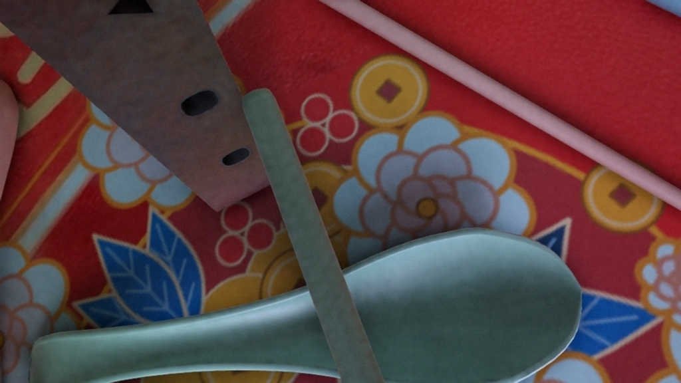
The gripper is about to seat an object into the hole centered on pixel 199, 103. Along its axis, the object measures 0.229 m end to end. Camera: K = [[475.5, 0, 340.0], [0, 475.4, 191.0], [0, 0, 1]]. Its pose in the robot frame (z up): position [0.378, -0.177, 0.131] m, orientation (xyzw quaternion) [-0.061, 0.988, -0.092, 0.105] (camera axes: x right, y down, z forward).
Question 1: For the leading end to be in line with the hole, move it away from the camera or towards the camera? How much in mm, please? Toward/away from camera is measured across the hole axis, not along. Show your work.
Leading end at (255, 93), hole at (199, 103)
Gap along the axis ≈ 3.9 mm
Pushed straight in, it lands at (246, 76)
Its miss has a component of 4.6 px towards the camera
Scale that way ≈ 3.08 px/mm
Offset = 4.6 / 3.08 = 1.5 mm
=> 1.5 mm away
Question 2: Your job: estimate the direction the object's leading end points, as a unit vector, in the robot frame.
[0.49, -0.87, 0.02]
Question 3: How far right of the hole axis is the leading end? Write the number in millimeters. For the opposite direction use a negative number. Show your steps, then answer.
Leading end at (255, 93), hole at (199, 103)
Gap along the axis ≈ 3.9 mm
Pushed straight in, it lands at (246, 76)
Its miss has a component of 53.9 px right
Scale that way ≈ 5.56 px/mm
Offset = 53.9 / 5.56 = 9.7 mm
=> 9.7
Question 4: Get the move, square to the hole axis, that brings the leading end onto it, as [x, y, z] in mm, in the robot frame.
[7.8, 5.9, 0.5]
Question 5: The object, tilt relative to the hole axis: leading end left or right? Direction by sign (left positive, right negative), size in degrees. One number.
-7
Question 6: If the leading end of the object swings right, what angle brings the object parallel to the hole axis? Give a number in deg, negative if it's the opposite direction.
-7
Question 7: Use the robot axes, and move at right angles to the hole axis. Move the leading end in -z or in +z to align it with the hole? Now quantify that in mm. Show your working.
Move right ≈ -9.7 mm, along [-0.78, -0.59, -0.20]
Move away from the camera ≈ 1.5 mm, along [0.16, 0.12, -0.98]
z: -9.7 × -0.2 + 1.5 × -0.98 = 0.5 mm
=> 0.5 mm +z
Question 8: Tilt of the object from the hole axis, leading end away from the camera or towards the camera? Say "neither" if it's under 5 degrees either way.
neither
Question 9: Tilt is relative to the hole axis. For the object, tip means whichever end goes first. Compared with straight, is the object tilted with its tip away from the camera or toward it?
It's tilted with its tip toward the camera.
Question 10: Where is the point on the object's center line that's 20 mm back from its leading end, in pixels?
(293, 194)
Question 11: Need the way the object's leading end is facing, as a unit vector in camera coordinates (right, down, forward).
[-0.36, -0.90, 0.24]
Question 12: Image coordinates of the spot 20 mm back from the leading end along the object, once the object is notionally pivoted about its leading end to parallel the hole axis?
(306, 186)
